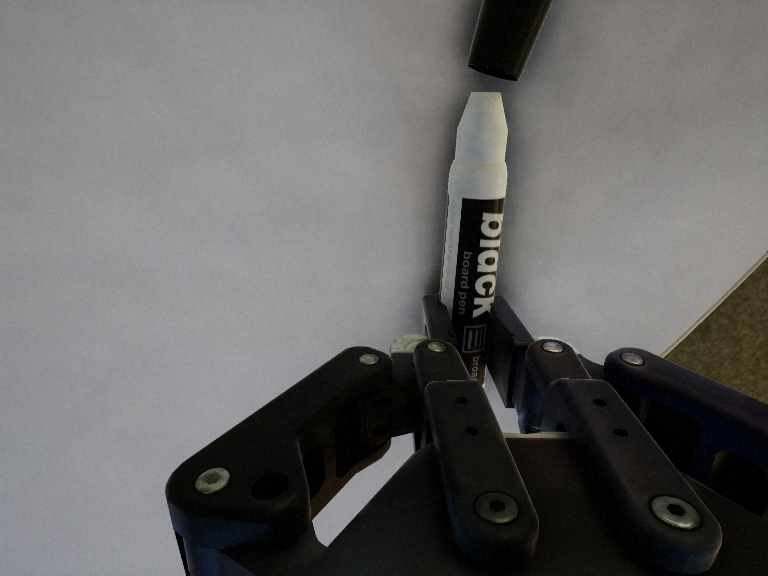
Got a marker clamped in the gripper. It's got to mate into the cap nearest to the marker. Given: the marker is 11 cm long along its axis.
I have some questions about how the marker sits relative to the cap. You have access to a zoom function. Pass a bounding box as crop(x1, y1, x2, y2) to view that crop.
crop(390, 40, 610, 260)
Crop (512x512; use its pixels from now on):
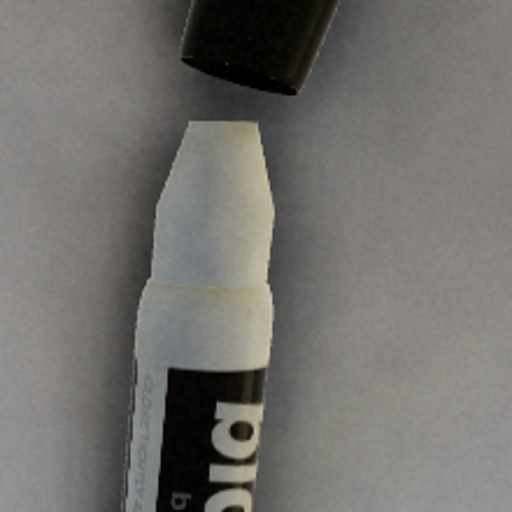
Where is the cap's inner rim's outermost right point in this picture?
(299, 91)
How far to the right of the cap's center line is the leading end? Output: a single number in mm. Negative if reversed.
0.0
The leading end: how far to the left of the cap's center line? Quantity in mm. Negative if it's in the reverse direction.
0.0
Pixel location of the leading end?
(223, 122)
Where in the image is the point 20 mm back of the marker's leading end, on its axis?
(207, 291)
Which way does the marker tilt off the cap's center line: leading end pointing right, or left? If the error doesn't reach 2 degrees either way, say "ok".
left
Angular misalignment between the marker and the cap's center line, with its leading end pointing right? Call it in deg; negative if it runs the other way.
-14
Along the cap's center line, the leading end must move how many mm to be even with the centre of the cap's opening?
5.5 mm
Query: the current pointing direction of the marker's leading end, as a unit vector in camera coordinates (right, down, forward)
[0.03, -0.93, -0.36]
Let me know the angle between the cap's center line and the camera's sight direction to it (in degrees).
83
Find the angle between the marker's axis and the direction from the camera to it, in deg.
88
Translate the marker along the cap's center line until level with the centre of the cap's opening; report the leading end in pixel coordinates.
(239, 74)
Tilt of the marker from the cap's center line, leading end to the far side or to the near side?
near side
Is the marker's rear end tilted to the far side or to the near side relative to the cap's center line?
far side
